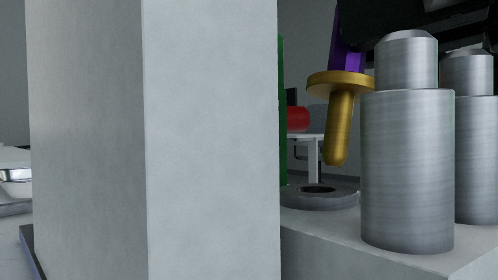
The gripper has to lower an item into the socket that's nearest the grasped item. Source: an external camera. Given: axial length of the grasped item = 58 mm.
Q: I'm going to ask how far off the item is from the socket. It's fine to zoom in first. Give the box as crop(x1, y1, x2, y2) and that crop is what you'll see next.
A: crop(250, 50, 420, 220)
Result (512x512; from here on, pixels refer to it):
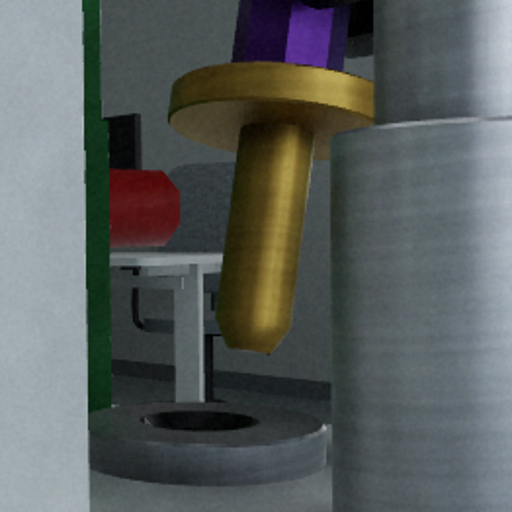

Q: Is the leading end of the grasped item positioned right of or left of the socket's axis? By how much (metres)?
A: 0.005 m right

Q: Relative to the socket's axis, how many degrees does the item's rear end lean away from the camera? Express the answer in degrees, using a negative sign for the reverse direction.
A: 10
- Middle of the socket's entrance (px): (199, 420)
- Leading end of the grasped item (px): (249, 351)
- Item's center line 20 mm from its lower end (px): (272, 168)
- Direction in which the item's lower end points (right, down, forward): [-0.15, 0.98, -0.10]
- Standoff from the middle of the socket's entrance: 0.007 m
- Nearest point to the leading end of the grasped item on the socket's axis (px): (198, 351)
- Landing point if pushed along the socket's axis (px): (249, 420)
